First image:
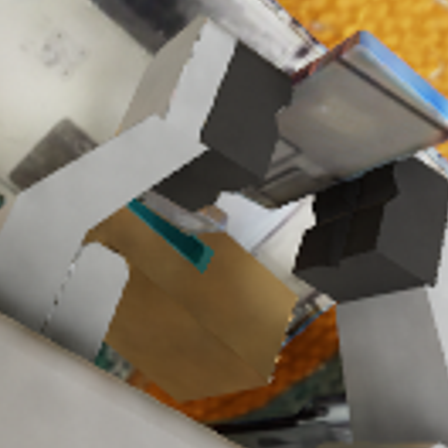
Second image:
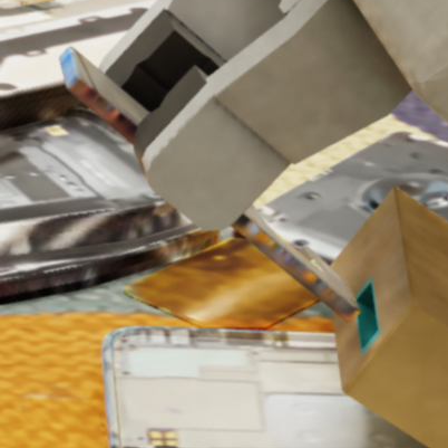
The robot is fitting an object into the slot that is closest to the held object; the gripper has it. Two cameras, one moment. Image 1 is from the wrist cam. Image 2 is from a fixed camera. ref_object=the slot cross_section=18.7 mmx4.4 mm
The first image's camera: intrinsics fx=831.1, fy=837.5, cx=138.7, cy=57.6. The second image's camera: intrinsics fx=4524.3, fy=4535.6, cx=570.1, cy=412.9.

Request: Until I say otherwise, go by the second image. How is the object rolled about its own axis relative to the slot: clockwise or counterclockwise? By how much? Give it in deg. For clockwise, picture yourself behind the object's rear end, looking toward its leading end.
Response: 7 degrees counterclockwise
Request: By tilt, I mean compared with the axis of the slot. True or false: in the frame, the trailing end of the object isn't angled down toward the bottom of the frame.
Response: True
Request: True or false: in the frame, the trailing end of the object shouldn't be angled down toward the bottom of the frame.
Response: False
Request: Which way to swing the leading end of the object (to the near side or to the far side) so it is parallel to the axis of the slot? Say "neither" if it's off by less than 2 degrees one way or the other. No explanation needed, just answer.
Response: Near side
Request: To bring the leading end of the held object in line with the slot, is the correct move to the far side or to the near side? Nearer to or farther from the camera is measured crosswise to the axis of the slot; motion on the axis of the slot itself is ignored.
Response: Far side
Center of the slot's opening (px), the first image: (166, 225)
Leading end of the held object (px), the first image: (159, 210)
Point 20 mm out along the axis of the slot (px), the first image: (234, 193)
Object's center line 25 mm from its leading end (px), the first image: (233, 174)
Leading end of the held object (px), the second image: (352, 306)
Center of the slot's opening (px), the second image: (366, 315)
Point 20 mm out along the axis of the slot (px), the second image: (271, 252)
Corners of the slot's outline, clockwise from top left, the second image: (371, 282), (378, 330), (362, 349), (355, 301)
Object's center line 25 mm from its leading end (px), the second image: (246, 216)
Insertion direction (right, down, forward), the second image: [0.78, 0.51, 0.35]
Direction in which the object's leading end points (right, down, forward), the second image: [0.67, 0.58, 0.46]
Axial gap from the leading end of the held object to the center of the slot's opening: 4.5 mm
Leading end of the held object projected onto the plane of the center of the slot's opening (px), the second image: (373, 320)
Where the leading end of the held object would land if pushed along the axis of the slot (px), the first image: (145, 216)
